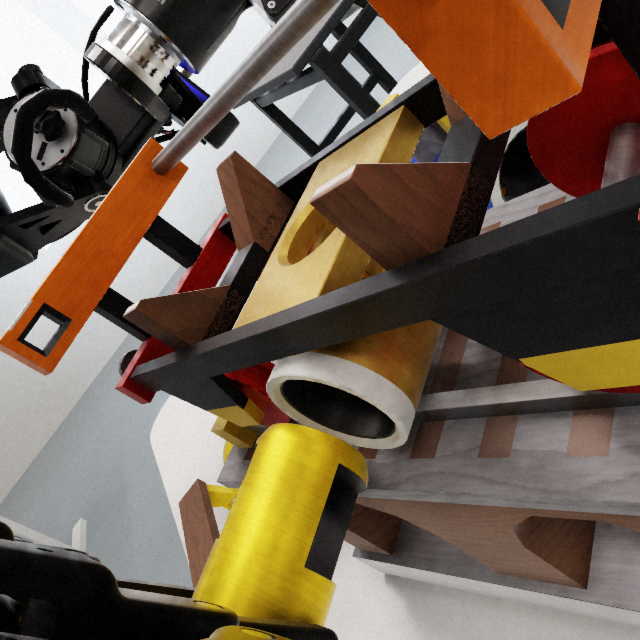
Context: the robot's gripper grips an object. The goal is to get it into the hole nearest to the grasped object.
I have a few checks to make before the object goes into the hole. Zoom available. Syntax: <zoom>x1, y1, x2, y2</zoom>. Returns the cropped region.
<zoom>180, 320, 500, 640</zoom>
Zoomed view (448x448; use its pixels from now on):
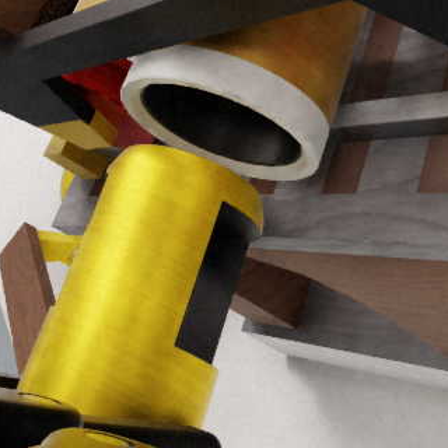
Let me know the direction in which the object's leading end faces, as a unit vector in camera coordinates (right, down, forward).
[0.33, -0.81, 0.48]
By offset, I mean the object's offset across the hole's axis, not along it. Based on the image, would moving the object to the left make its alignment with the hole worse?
Yes
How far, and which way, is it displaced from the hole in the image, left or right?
1.2 mm left
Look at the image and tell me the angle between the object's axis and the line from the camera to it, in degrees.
73
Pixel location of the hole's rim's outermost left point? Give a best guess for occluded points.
(132, 98)
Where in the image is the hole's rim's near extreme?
(228, 99)
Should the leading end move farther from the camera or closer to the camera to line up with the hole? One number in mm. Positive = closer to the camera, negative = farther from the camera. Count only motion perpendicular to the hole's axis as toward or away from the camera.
+5.7
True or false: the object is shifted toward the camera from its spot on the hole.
False
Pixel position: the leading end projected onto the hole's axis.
(201, 171)
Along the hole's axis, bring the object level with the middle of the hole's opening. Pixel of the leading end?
(207, 137)
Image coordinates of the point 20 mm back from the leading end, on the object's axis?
(156, 277)
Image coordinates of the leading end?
(192, 177)
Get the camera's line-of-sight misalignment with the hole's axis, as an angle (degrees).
70
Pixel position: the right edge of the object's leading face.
(263, 204)
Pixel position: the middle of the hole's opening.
(216, 130)
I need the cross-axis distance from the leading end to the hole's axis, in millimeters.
5.9
